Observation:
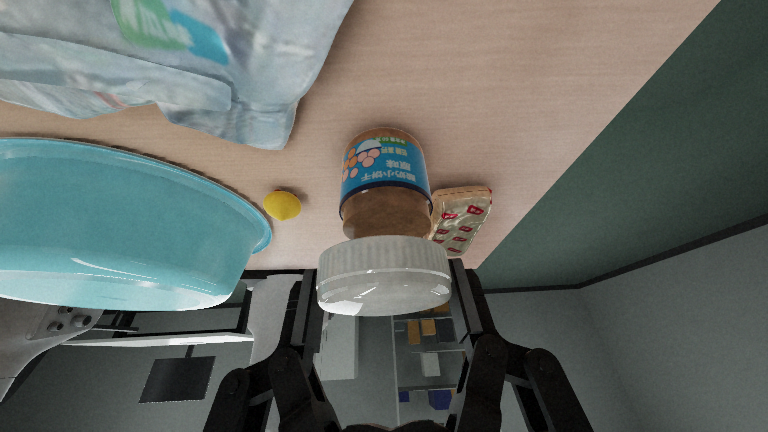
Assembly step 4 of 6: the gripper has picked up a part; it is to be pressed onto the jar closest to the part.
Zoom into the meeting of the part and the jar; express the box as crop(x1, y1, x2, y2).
crop(220, 100, 460, 340)
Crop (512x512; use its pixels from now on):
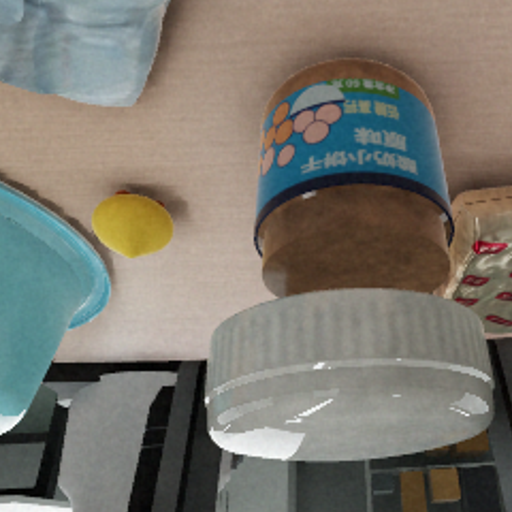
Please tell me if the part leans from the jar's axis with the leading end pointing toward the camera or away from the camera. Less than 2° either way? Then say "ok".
ok
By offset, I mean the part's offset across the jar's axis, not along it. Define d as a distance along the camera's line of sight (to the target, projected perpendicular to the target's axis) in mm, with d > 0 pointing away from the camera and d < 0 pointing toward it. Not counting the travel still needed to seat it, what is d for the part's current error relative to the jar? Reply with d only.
-21.9
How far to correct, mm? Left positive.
-3.7 mm
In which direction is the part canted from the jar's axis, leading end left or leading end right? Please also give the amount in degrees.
Left, 1°
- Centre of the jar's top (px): [356, 277]
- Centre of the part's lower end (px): [347, 343]
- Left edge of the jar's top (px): [262, 282]
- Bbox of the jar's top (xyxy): [262, 225, 450, 314]
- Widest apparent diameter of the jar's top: 189 px
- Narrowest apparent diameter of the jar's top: 87 px
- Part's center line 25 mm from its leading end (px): [353, 444]
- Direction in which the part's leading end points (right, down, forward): [-0.06, -0.87, 0.49]
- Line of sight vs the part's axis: 71°
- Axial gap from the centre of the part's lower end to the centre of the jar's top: 30.5 mm
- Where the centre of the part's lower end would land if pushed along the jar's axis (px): [342, 244]
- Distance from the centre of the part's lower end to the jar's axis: 22.2 mm
